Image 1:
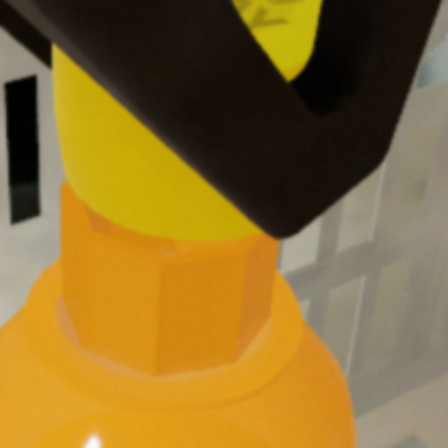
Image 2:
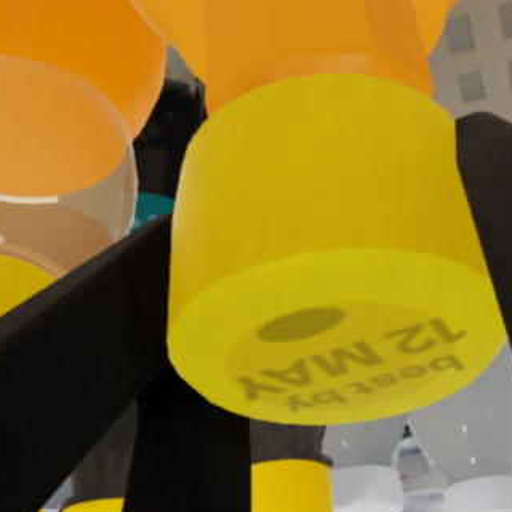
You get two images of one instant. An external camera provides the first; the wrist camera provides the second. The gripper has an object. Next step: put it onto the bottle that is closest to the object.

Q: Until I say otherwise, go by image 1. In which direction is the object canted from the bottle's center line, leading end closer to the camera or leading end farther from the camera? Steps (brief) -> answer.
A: If it were straight, the object would be seen about 57° from end-on
It's seen about 55° from end-on
Its tail end leans 57 - 55 = 2° closer to the camera, so its leading end points farther from the camera
So: Farther
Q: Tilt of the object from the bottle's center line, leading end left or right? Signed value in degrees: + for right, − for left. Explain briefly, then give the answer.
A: Leading end at (198, 156)
10 mm back along its center line: (199, 71)
If it were straight, that would be at (204, 70)
The difference has a component of 4.9 px left
At about 10.28 px/mm, that's 4.9 / 10.28 = 0.5 mm
Its tail end leans asin(0.5 / 10) = 3° that way, so its leading end points right
So: 3
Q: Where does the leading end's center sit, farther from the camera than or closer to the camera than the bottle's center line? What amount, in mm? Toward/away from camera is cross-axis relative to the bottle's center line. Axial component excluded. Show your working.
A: Image 1: leading end at (198, 156), bottle at (172, 196)
Image 2: leading end at (326, 179), bottle at (320, 126)
Let g be the gap along the axis, d the offset away from image 1's camera, and s the offset to the right in image 1
s ≈ 2.4 mm
In image 1 it looks 4.3 mm out along the axis: 0.82 g + 0.58 d - 0.01 s = 4.3
In image 2 it looks -0.1 mm across the axis (right is positive): 0.92 d - 0.39 s = -0.1
Solving: g = 4.6 mm, d = 0.9 mm
So: Farther, 0.9 mm
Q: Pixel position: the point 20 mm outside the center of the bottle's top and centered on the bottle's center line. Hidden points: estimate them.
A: (181, 22)
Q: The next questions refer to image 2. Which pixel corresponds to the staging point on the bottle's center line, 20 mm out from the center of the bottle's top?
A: (342, 312)
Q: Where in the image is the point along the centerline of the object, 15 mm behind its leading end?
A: (339, 317)
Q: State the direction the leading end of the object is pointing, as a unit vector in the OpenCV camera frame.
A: [-0.08, -0.73, 0.67]
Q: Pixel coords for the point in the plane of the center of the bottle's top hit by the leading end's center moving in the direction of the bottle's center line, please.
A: (322, 143)
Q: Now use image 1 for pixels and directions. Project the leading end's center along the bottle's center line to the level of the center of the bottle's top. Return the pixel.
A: (195, 193)
